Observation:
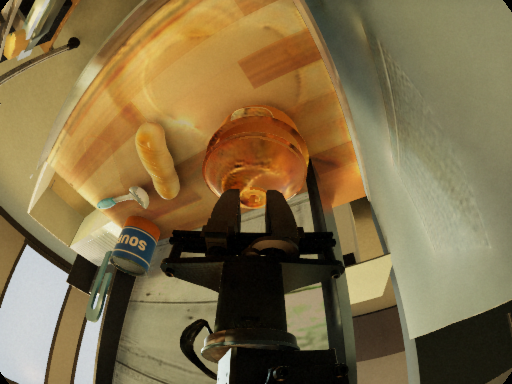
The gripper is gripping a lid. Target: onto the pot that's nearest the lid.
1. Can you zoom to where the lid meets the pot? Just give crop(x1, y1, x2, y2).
crop(160, 50, 390, 280)
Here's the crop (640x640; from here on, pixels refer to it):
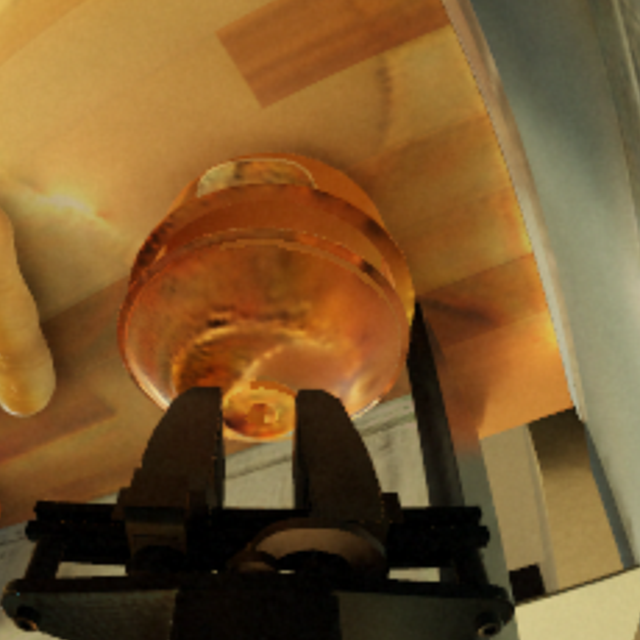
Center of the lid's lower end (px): [262, 350]
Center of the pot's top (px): [269, 314]
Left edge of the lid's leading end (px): [118, 345]
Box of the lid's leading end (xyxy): [117, 227, 409, 438]
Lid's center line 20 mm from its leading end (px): [261, 403]
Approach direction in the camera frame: [0.04, -0.71, 0.70]
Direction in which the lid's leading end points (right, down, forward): [0.01, -0.75, 0.66]
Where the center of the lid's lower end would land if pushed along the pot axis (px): [265, 312]
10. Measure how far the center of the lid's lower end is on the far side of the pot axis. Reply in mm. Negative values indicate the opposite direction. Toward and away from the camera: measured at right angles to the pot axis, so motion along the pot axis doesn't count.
-1
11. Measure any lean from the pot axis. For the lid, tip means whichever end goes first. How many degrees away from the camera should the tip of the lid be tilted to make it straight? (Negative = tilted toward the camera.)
4°
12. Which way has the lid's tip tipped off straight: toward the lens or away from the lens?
Toward the lens, by 4°.
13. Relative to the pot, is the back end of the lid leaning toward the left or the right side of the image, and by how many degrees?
Toward the right side, 2 degrees
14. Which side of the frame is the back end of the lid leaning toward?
Right
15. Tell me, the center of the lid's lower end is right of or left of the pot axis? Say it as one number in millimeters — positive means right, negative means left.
-1
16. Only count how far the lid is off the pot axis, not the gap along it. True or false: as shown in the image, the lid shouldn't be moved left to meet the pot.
True
